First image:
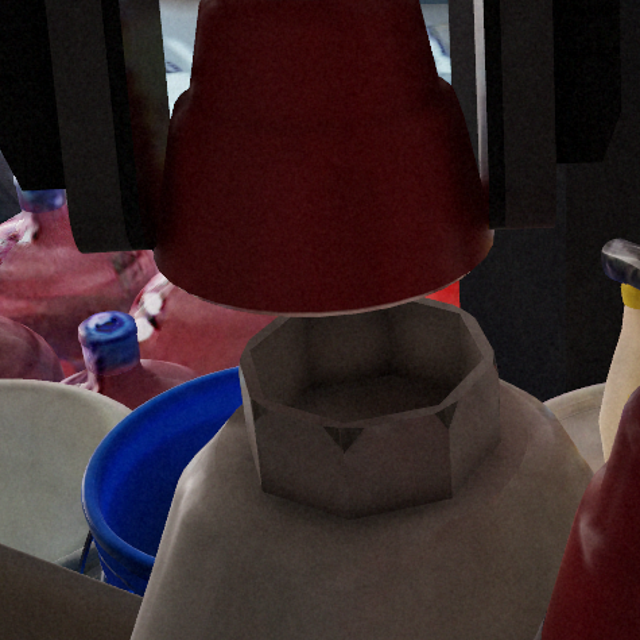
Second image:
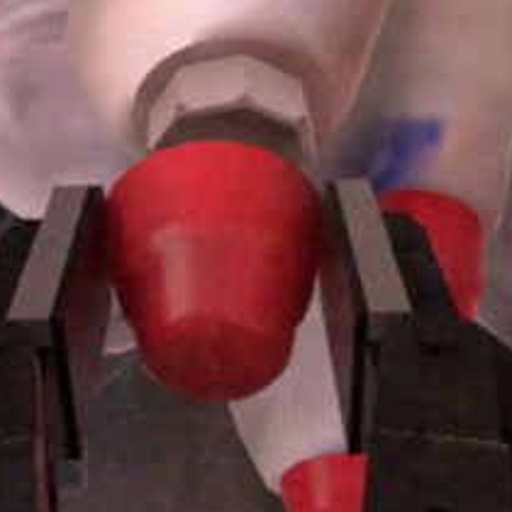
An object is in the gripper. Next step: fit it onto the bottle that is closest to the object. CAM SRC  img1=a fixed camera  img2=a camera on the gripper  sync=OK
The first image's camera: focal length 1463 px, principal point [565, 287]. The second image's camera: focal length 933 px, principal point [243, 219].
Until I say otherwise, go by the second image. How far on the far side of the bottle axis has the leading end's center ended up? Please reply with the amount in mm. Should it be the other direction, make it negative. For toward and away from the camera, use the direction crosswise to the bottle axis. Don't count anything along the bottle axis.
0
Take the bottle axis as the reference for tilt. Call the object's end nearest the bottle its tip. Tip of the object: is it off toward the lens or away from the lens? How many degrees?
Away from the lens, 5°
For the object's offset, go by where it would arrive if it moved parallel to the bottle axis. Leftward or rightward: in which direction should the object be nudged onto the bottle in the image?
Rightward
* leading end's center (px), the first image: [327, 246]
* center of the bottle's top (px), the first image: [367, 353]
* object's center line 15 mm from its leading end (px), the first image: [317, 109]
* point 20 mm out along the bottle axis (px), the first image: [354, 189]
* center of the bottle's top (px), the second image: [233, 164]
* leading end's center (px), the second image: [213, 223]
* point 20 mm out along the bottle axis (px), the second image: [235, 256]
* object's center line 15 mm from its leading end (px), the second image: [214, 294]
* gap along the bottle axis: 13 mm
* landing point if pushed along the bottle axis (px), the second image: [213, 163]
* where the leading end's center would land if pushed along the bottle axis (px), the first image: [336, 354]
